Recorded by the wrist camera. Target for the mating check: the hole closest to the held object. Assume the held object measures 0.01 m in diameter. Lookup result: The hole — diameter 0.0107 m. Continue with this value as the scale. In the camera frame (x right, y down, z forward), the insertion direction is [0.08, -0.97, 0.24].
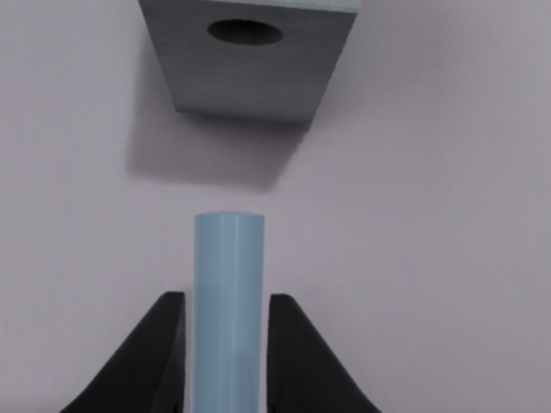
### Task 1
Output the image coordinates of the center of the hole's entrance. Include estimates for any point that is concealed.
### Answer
(245, 33)
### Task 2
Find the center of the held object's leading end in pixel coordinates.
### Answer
(229, 211)
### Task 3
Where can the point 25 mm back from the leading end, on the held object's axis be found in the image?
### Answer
(225, 397)
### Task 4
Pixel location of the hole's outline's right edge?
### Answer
(283, 36)
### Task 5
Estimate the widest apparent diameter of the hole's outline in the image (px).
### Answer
77 px
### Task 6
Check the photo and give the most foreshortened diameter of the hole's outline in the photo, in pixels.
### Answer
25 px
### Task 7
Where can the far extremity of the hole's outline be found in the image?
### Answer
(244, 45)
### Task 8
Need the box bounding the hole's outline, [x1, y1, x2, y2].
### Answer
[206, 19, 283, 45]
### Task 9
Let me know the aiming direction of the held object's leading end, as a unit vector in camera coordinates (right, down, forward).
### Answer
[0.02, -0.99, 0.14]
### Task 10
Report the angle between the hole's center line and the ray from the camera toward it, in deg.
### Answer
71°
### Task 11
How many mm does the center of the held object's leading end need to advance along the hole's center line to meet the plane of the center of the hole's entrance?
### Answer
23.9 mm
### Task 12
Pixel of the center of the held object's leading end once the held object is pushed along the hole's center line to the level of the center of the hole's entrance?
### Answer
(244, 48)
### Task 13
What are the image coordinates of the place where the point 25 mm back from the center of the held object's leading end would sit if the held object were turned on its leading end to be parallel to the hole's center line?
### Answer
(212, 400)
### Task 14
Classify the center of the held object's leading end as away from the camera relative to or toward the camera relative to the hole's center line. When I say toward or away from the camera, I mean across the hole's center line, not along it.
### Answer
Away
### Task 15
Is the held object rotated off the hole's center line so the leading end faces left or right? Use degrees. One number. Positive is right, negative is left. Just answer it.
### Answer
-4
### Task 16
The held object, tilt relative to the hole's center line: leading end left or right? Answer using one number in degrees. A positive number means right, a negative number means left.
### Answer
-4
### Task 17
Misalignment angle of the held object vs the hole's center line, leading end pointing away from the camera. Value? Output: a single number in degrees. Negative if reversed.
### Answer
-6
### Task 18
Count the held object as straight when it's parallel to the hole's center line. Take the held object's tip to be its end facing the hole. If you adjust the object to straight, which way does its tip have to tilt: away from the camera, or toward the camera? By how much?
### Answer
Away from the camera, 6 degrees
